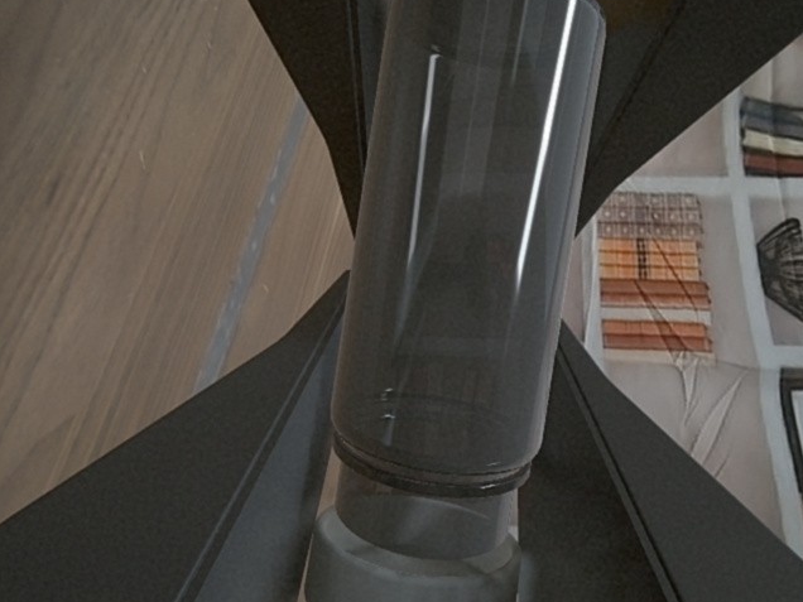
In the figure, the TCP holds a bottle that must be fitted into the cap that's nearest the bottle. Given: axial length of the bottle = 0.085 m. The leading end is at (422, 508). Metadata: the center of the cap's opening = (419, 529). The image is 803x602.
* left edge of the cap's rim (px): (327, 515)
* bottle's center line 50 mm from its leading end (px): (466, 222)
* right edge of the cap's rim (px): (511, 544)
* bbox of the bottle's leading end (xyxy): [334, 470, 508, 560]
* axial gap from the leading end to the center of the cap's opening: 3.7 mm
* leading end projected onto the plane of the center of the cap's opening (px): (419, 529)
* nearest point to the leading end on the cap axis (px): (422, 507)
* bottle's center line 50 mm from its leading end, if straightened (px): (462, 227)
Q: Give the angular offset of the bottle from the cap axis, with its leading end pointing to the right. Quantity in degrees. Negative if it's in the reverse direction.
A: -0.5
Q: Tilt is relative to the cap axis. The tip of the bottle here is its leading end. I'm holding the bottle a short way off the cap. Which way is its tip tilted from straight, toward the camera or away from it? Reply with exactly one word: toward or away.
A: away
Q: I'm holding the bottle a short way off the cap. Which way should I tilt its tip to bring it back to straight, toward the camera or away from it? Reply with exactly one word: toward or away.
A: toward
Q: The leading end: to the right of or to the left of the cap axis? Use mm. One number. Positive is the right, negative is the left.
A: +0.1
